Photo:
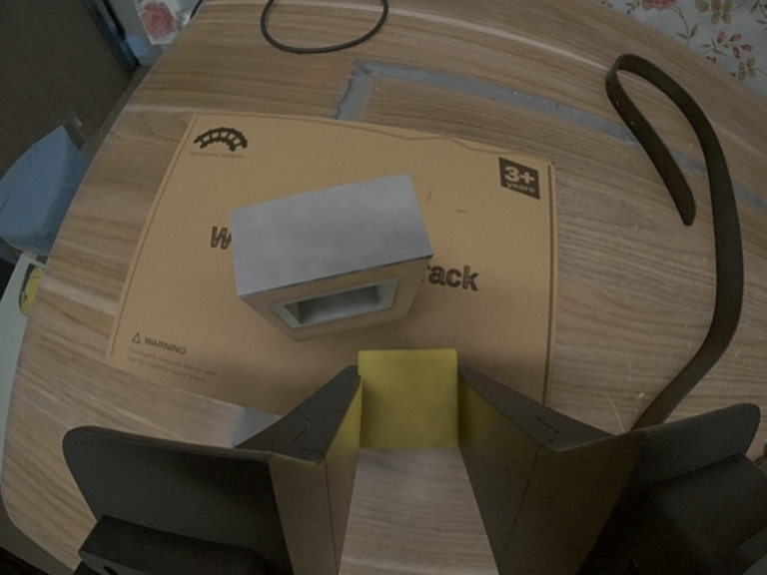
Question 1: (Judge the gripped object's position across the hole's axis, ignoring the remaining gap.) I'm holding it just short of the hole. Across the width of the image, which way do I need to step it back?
To the left.

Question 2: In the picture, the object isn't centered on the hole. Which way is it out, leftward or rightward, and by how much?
Rightward, 16.7 mm

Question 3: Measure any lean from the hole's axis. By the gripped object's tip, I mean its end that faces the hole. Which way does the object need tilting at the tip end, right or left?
Left

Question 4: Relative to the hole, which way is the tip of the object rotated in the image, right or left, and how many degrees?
Right, 13 degrees
